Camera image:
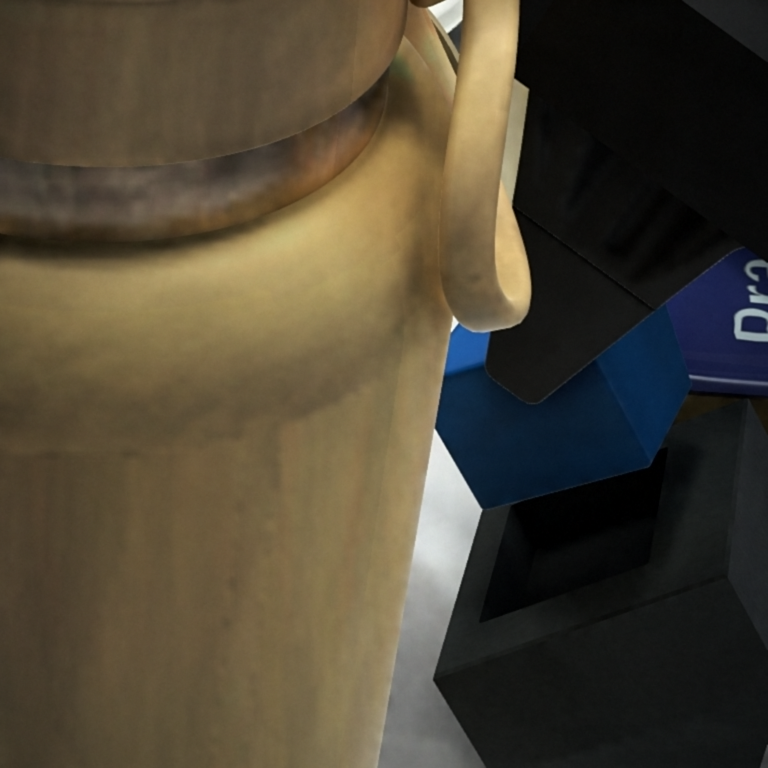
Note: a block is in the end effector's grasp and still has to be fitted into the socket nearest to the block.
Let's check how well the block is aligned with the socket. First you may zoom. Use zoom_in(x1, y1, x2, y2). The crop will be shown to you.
zoom_in(338, 260, 768, 690)
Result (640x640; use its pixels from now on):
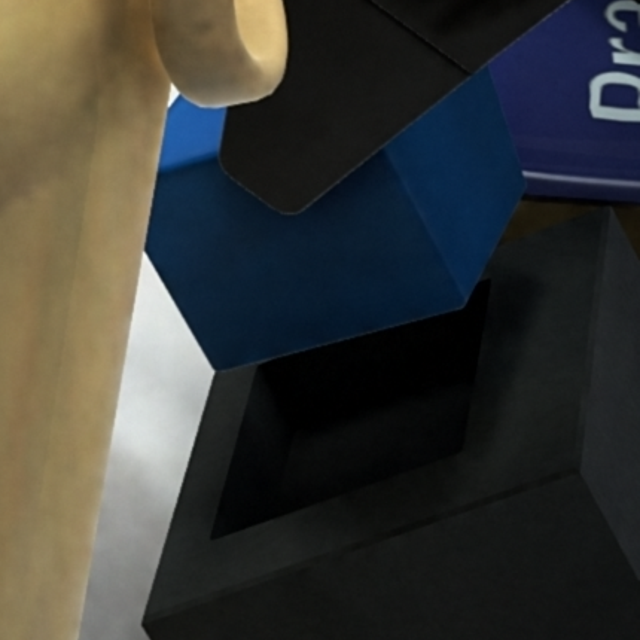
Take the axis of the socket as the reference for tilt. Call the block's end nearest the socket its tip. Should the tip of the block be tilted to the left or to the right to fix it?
The tip should be tilted to the right.
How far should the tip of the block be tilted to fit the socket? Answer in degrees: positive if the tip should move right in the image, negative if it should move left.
+6°
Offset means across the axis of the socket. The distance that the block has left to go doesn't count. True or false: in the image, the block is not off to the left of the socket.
True
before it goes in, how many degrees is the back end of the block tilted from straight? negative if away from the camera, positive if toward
-5°
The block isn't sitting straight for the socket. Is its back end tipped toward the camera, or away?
Away
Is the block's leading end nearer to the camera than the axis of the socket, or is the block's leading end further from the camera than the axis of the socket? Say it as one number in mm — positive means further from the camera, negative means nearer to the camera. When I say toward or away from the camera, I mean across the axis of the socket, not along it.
-5.8
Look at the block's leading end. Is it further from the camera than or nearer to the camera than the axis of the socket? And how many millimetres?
5.8 mm nearer
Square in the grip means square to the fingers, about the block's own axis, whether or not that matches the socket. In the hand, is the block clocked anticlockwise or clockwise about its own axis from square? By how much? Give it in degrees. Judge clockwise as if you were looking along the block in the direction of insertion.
0 deg
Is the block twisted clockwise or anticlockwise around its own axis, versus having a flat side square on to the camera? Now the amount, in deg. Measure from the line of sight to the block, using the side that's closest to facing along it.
22 deg clockwise
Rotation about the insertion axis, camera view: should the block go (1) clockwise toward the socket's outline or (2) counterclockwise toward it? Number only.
2
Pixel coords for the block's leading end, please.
(374, 280)
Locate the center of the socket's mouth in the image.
(354, 406)
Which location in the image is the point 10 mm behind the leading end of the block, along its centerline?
(344, 208)
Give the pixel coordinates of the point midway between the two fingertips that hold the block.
(307, 102)
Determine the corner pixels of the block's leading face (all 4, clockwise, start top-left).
(292, 253), (530, 186), (466, 310), (212, 377)
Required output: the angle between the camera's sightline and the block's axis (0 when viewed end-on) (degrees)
72
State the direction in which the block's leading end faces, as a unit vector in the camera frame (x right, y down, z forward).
[0.39, 0.88, 0.26]
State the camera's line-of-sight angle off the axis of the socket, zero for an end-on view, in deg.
65
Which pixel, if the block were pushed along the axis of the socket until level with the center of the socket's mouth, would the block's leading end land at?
(432, 385)
